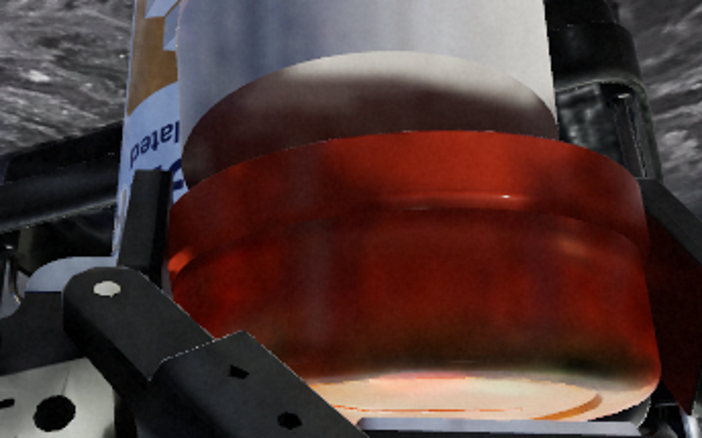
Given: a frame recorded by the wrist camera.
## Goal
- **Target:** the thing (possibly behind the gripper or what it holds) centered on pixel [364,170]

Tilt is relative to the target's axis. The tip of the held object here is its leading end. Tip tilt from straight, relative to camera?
9° toward the camera.
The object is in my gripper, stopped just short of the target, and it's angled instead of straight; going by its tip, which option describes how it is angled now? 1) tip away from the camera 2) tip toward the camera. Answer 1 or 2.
2
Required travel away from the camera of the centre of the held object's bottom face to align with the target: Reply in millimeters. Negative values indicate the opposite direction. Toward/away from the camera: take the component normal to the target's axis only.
-4.4
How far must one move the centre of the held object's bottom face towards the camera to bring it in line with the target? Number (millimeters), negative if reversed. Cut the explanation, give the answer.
4.4
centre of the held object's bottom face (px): (392, 224)
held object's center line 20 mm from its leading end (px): (403, 342)
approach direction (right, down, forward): [0.03, -0.84, 0.54]
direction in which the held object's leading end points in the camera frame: [0.00, -0.91, 0.41]
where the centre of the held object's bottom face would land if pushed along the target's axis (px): (388, 181)
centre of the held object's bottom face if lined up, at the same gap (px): (368, 213)
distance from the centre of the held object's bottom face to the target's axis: 5.8 mm
